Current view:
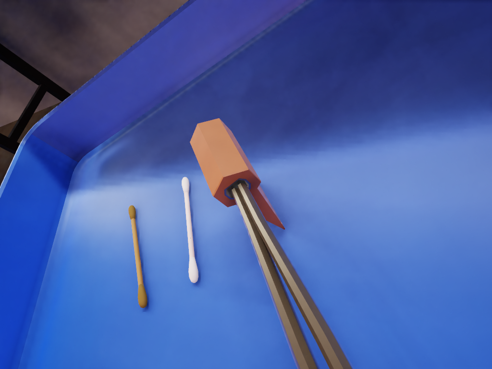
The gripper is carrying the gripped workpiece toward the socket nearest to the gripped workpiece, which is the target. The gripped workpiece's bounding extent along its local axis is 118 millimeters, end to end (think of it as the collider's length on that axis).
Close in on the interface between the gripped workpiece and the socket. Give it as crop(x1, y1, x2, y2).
crop(190, 150, 310, 270)
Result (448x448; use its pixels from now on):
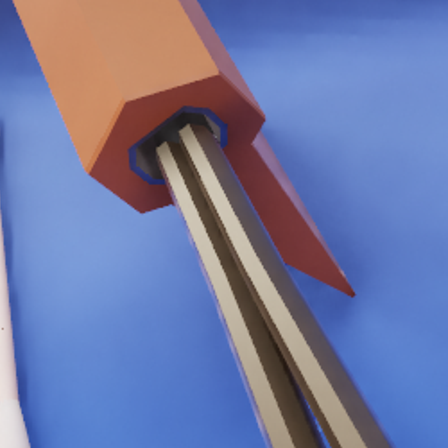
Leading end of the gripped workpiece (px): (185, 148)
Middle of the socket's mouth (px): (178, 146)
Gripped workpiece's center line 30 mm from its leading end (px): (298, 387)
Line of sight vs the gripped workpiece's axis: 45°
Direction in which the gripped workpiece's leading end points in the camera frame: [-0.31, -0.62, 0.72]
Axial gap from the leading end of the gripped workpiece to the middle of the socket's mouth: 1.0 mm
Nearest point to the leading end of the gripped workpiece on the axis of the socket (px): (182, 153)
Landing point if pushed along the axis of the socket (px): (182, 142)
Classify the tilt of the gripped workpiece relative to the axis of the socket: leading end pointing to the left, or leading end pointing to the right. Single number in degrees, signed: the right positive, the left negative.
1
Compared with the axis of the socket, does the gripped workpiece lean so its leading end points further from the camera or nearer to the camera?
Further
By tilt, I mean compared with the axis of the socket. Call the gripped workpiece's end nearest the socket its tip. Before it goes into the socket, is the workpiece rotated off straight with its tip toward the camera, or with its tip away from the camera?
It's rotated with its tip away from the camera.
